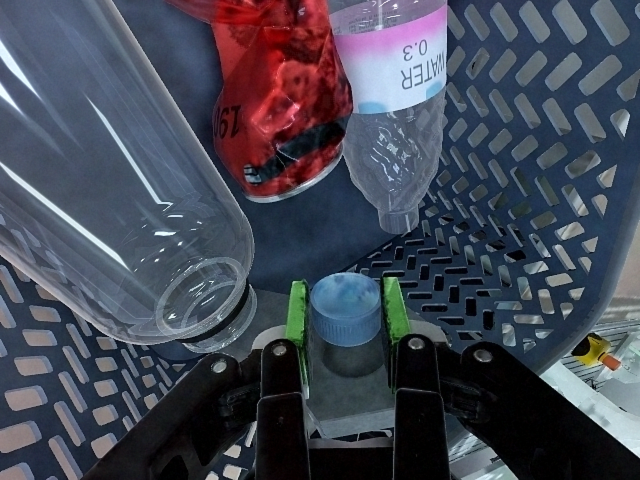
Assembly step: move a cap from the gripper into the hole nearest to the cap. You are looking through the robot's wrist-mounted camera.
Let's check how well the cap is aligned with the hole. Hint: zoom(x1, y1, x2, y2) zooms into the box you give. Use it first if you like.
zoom(290, 280, 430, 420)
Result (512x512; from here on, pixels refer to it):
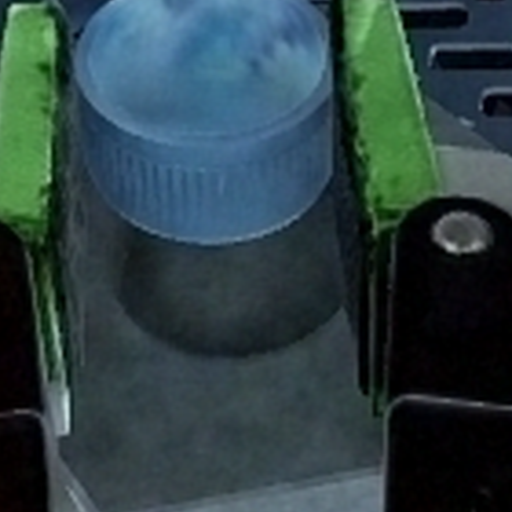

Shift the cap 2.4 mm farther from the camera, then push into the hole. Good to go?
Not yet. Swing the cap's rear end 10 degrees left and 5 degrees closer to the camera, pivoting on its leading end. Then make that move, and slide it straight in.
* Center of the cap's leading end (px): (210, 155)
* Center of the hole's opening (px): (234, 235)
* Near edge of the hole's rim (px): (267, 352)
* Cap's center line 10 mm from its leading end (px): (208, 93)
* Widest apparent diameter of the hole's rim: 267 px
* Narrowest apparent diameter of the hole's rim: 225 px
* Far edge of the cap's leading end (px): (186, 74)
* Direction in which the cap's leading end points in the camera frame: [0.07, 0.84, 0.54]
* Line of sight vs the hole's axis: 36 degrees
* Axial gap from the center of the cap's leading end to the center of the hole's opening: 19.8 mm
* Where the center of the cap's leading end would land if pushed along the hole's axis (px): (236, 251)
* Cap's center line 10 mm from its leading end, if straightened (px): (195, 101)
